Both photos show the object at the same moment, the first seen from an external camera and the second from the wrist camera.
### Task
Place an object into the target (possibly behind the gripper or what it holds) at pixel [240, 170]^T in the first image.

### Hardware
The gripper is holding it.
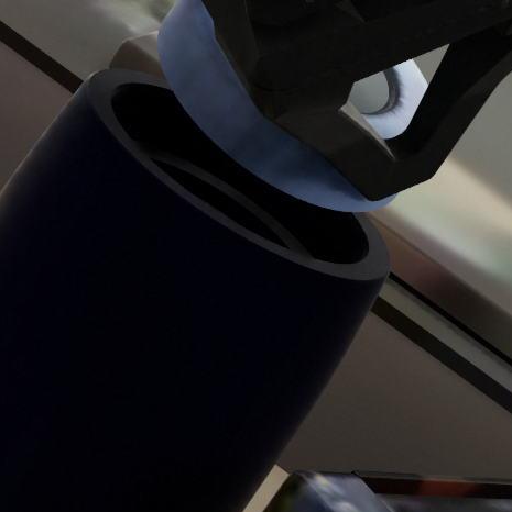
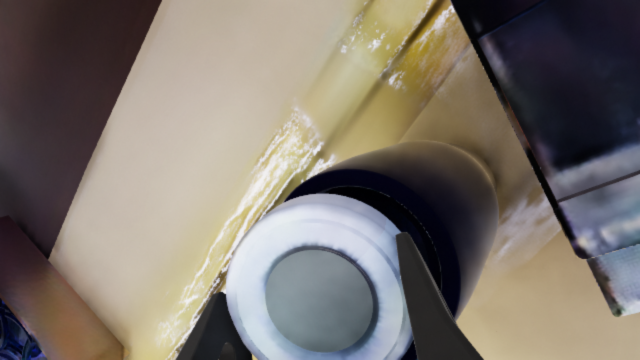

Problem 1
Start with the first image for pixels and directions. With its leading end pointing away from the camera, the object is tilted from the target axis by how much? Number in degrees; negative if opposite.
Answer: 14

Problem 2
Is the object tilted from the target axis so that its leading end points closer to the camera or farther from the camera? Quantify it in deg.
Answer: Farther, 14°

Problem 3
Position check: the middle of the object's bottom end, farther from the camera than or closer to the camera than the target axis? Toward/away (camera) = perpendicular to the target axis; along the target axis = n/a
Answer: Farther

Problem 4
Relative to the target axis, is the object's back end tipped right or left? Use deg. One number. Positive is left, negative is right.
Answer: -4

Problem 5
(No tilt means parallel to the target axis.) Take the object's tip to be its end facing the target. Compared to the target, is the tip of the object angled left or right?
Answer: Left.

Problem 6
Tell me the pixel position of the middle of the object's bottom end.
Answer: [282, 104]

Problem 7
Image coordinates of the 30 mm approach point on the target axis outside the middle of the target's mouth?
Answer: [319, 51]

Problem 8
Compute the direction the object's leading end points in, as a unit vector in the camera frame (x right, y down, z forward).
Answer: [-0.50, 0.65, 0.57]

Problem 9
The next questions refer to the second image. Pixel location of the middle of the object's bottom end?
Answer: [326, 282]

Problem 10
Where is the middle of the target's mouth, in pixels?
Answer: [353, 271]

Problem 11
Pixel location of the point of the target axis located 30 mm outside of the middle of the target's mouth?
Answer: [316, 304]

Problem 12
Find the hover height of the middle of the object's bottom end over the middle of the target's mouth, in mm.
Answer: 16 mm

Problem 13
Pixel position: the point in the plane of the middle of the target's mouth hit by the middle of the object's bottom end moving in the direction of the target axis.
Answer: [345, 267]

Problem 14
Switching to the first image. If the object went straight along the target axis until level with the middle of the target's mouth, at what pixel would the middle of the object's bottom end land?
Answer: [242, 166]
